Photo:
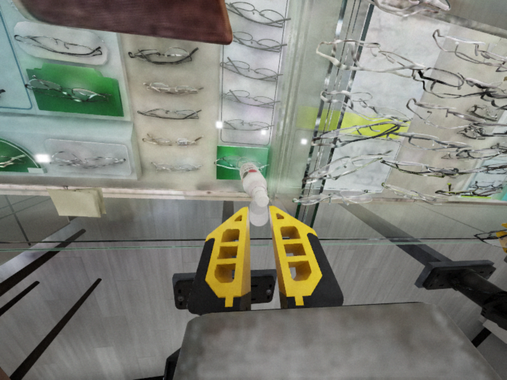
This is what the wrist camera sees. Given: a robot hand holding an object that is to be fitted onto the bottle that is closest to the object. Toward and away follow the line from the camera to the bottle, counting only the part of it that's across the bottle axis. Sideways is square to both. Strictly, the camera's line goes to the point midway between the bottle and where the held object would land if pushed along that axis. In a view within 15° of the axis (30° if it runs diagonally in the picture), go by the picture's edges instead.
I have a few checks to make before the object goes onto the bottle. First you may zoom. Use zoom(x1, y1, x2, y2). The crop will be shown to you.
zoom(210, 150, 310, 250)
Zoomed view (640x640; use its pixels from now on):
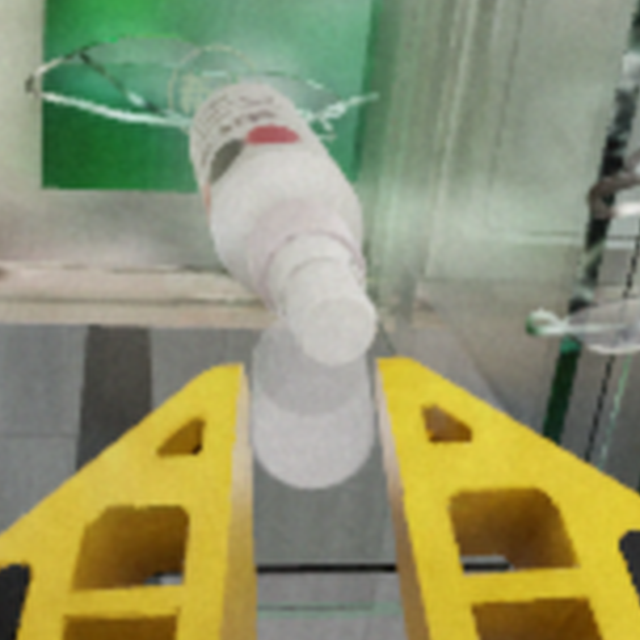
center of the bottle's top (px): (337, 330)

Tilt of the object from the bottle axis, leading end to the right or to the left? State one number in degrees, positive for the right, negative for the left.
+5.8

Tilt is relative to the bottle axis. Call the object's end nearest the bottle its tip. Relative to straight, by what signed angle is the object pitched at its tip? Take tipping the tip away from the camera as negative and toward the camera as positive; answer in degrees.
-9.9°

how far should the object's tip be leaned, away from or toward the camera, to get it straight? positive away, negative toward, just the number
-9.9°

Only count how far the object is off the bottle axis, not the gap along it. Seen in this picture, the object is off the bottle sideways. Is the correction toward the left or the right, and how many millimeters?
Toward the right, 5.7 mm

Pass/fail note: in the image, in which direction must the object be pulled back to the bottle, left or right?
Right
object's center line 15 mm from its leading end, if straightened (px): (328, 415)
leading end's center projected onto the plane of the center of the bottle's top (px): (302, 346)

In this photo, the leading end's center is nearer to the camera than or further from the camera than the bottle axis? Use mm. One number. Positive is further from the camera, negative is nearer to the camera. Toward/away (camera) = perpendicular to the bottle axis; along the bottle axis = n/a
+0.2
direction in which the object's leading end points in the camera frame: [0.02, -0.25, 0.97]
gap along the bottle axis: 5.7 mm
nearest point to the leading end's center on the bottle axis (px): (344, 347)
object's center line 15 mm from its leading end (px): (310, 403)
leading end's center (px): (309, 363)
